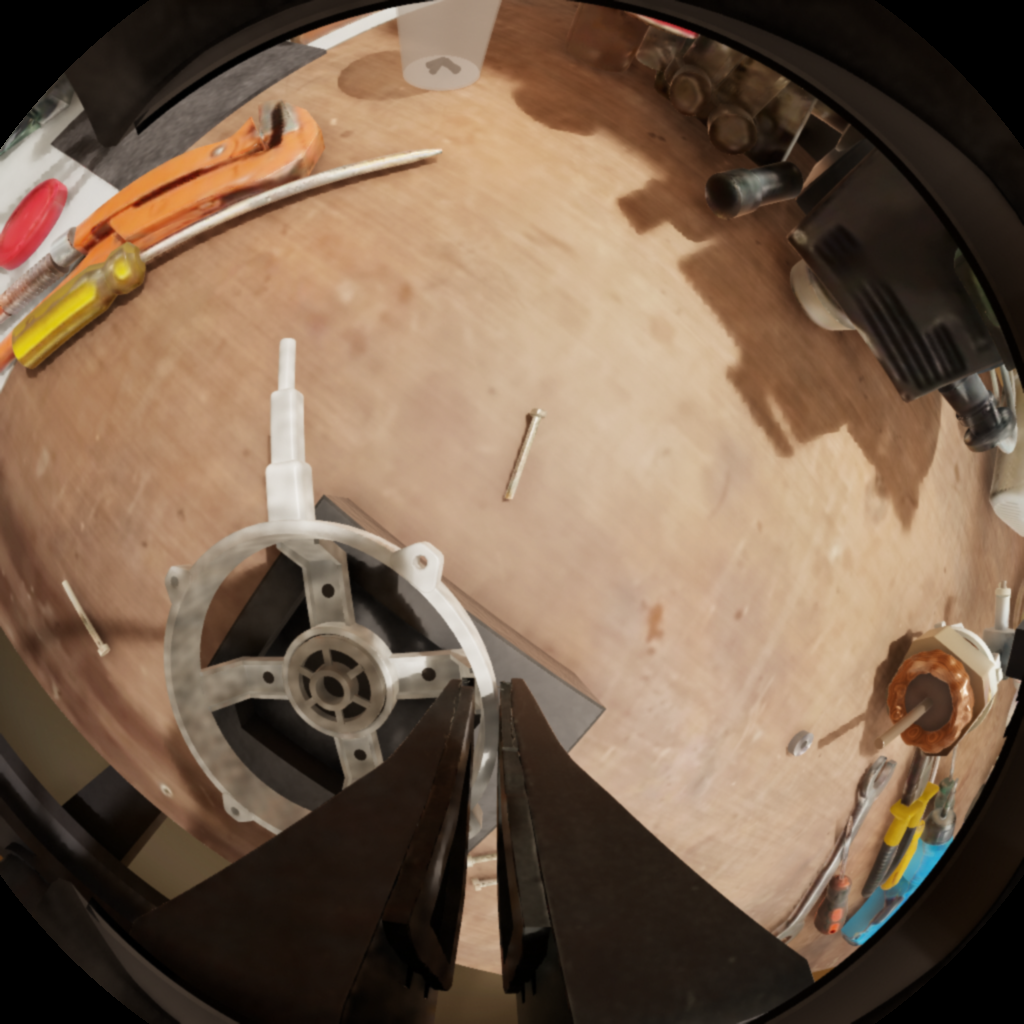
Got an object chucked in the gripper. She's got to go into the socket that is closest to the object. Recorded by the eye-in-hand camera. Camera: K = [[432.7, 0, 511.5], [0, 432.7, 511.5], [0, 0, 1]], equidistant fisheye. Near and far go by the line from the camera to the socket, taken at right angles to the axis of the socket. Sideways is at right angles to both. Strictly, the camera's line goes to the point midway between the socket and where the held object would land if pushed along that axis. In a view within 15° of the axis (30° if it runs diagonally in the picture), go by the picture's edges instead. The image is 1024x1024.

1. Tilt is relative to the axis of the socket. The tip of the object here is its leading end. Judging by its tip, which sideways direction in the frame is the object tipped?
Right
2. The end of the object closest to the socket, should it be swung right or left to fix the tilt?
It should be swung left.
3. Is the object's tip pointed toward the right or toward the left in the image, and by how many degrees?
Toward the right, 8°
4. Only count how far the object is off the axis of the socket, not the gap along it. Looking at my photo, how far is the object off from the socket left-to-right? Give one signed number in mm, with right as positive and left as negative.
-6.5 mm
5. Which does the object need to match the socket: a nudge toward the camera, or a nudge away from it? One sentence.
It needs a nudge away from the camera.
